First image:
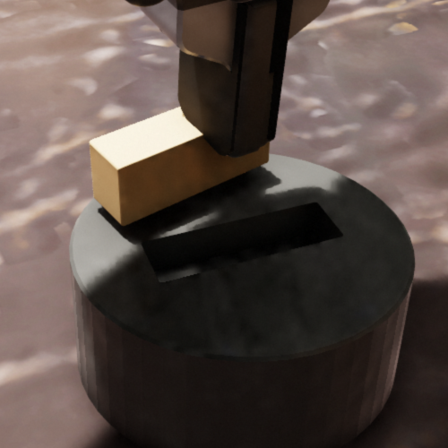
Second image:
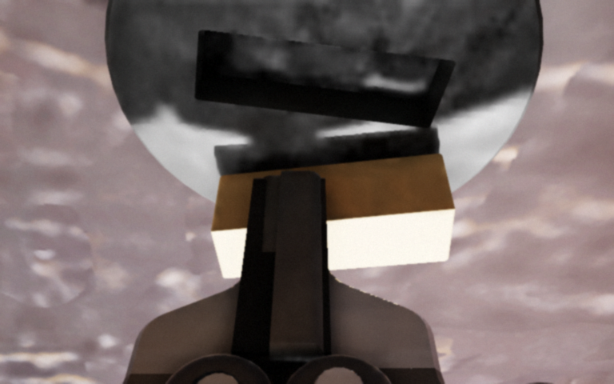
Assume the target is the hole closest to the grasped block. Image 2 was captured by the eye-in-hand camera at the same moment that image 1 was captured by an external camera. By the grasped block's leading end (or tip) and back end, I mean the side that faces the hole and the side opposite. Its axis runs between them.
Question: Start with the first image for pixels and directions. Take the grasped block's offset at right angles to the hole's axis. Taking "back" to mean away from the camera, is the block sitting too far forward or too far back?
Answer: too far back
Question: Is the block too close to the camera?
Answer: No.
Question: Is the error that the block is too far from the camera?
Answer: Yes
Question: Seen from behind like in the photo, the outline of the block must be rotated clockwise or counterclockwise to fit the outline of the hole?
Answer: clockwise
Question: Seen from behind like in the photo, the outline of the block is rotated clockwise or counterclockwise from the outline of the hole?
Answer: counterclockwise
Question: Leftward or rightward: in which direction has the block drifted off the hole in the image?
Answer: Leftward
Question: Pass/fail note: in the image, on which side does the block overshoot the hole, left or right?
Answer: Left
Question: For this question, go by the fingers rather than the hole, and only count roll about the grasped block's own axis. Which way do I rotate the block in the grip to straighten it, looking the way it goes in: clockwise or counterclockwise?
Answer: clockwise
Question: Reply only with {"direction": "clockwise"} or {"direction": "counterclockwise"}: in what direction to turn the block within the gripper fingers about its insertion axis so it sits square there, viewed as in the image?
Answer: {"direction": "clockwise"}
